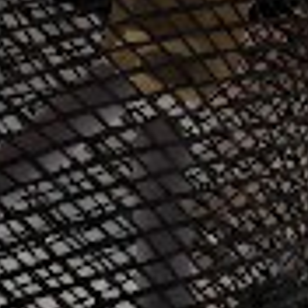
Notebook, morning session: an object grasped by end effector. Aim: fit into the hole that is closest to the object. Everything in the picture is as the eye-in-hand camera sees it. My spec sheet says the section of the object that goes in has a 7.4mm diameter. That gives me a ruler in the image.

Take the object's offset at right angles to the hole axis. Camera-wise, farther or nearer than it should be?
Farther
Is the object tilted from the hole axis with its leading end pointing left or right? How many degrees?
14 degrees left
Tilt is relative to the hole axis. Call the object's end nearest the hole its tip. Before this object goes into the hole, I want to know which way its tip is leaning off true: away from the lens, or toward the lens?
Toward the lens
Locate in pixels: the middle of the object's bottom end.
(159, 120)
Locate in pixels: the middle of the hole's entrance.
(167, 67)
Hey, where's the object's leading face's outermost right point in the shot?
(181, 119)
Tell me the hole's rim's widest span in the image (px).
64
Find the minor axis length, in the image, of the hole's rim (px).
33
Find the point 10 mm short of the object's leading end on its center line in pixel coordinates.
(161, 195)
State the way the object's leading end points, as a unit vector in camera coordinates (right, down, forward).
[-0.03, -1.00, -0.02]
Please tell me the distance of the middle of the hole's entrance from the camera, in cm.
15.2 cm
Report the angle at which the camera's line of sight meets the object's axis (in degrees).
77
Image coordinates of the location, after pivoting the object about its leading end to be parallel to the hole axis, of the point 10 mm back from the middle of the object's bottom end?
(145, 188)
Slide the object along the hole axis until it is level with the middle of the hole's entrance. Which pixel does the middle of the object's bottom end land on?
(168, 74)
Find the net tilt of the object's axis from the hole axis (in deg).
19
